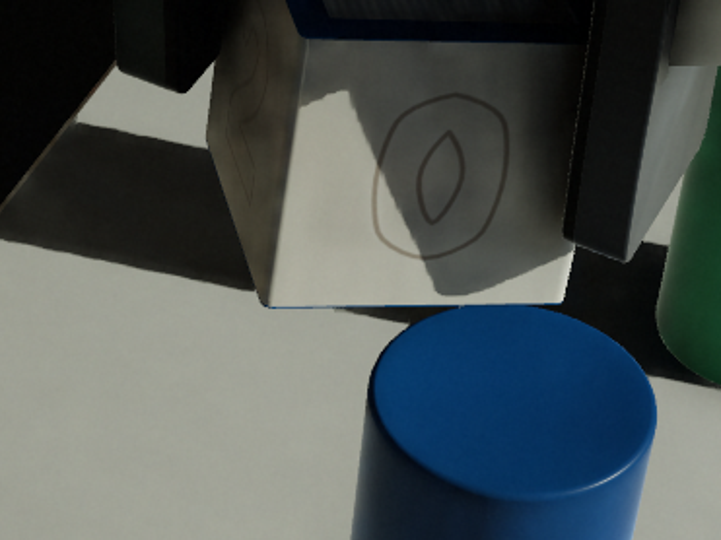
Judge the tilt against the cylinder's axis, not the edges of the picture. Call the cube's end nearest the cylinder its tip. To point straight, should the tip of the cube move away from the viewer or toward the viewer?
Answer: away

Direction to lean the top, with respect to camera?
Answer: Toward the camera.

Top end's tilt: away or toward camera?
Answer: away

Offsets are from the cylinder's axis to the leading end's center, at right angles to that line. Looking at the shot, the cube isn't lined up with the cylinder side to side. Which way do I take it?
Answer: Right

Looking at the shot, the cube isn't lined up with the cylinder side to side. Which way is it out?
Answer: Left

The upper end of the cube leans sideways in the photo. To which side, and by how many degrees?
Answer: Right, 2.8°

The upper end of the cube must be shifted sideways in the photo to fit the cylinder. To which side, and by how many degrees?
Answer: Left, 2.8°

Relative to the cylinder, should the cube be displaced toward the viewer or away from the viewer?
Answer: Toward the viewer

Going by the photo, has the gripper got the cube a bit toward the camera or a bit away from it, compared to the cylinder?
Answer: A bit away from the camera, 7 mm.

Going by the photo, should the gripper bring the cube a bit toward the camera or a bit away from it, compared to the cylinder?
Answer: A bit toward the camera, 7 mm.
